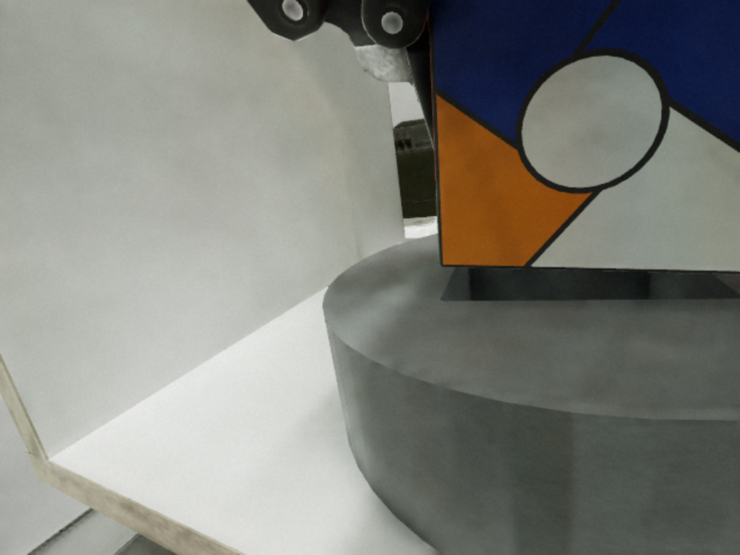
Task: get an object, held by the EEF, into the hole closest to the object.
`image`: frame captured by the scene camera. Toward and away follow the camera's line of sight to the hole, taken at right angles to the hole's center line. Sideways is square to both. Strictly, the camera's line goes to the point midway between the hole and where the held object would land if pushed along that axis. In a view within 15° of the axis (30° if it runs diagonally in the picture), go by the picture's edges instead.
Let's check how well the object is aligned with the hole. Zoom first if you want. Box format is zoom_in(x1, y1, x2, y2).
zoom_in(300, 0, 740, 440)
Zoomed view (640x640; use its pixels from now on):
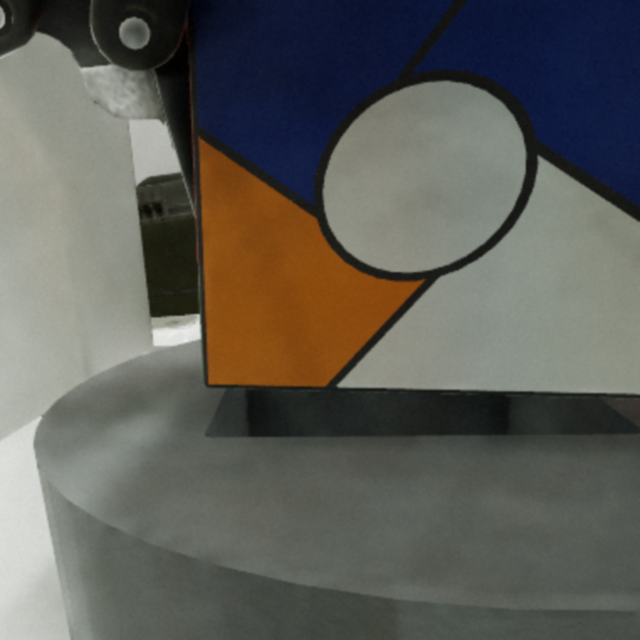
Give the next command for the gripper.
Swing the object's back end 3.5° left, pivoting on its bottom. Move the object 1.1 mm left and 3.2 mm away from the camera. Then push it straight in.
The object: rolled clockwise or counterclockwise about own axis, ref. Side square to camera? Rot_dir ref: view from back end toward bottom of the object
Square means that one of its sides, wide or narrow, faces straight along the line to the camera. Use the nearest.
Counterclockwise
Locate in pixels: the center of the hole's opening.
[379, 380]
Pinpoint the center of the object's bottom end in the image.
[385, 341]
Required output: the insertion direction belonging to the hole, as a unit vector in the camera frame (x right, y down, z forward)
[0.14, 0.95, 0.29]
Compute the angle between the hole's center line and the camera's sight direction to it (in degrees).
73.2
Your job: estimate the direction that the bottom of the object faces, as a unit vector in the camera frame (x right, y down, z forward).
[0.10, 0.93, 0.34]
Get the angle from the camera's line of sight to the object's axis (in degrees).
74.8
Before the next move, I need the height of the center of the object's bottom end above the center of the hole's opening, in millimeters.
8.4
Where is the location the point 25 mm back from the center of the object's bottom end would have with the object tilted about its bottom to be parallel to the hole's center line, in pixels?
[385, 201]
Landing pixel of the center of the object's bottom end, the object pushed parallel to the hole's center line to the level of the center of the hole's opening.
[385, 384]
